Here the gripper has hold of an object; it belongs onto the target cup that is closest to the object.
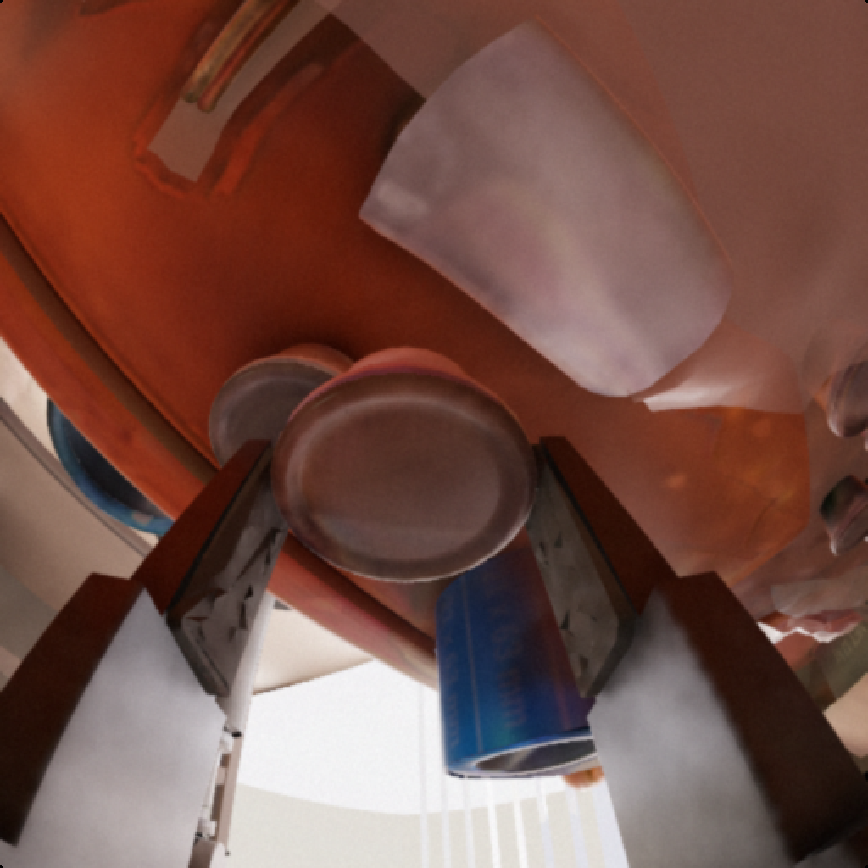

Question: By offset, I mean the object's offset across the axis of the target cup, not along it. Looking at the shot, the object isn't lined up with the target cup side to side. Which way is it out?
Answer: Right
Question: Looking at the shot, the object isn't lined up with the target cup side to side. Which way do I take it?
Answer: Left
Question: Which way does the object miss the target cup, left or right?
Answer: right
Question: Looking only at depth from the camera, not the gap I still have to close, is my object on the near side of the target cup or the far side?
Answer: It's on the near side.
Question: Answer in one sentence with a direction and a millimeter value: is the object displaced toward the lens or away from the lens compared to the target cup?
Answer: It is displaced 16 mm toward the lens.
